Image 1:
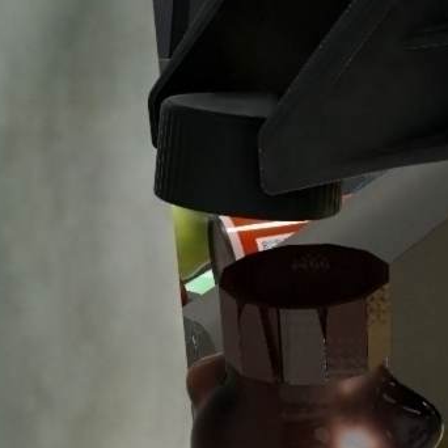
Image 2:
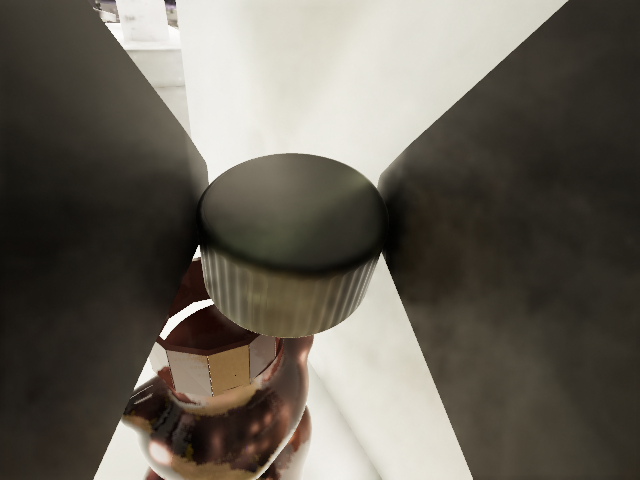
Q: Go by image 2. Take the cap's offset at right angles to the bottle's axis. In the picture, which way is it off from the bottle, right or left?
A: right
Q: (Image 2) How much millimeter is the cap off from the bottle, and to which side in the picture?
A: 18.1 mm to the right
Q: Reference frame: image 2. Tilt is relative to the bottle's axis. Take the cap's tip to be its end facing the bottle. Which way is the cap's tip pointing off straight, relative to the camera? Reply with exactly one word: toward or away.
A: away
